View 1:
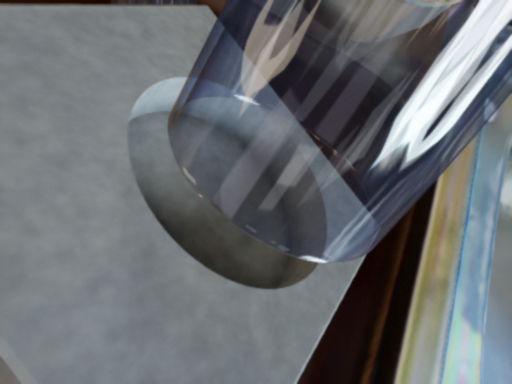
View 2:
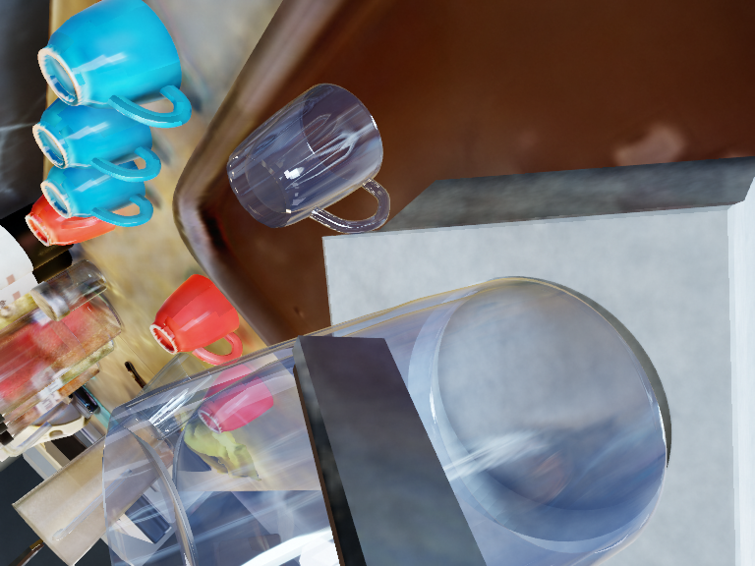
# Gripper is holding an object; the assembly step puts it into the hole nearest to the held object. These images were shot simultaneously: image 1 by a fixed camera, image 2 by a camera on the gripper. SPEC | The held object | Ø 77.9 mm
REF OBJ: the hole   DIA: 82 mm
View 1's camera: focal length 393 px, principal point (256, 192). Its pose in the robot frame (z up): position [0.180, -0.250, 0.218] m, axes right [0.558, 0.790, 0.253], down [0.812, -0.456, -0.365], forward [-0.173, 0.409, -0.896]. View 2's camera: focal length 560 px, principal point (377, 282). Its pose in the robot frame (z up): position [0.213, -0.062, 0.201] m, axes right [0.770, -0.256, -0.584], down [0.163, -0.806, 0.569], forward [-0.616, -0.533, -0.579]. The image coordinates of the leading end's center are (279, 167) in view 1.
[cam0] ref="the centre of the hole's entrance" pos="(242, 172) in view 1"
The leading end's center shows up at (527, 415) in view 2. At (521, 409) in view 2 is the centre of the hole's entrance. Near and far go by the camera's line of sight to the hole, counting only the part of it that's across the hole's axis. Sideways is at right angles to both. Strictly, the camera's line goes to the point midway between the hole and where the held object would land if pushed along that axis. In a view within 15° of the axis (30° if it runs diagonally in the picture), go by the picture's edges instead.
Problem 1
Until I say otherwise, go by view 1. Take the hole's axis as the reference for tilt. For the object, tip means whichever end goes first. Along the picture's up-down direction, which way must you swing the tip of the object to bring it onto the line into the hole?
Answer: Upward
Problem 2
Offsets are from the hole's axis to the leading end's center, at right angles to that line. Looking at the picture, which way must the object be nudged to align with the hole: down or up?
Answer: Up
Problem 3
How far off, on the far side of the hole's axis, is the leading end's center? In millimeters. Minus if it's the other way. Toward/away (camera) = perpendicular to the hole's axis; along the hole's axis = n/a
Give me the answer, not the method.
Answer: 2.7
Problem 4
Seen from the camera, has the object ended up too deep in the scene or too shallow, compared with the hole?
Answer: Too deep
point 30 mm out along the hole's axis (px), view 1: (303, 120)
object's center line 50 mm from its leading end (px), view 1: (375, 29)
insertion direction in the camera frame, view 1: [-0.62, 0.49, 0.62]
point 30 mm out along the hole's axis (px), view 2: (476, 446)
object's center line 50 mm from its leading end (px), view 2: (391, 471)
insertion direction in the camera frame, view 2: [0.59, -0.14, 0.79]
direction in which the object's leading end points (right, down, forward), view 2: [0.78, -0.11, 0.62]
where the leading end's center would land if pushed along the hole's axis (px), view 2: (541, 402)
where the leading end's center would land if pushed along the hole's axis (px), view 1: (258, 184)
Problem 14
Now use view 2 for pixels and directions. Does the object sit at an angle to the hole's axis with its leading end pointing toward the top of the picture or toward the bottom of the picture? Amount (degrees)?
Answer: down, 0.3 degrees
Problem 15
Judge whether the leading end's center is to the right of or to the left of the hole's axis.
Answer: right
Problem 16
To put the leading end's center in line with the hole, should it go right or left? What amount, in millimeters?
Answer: left, 6.1 mm
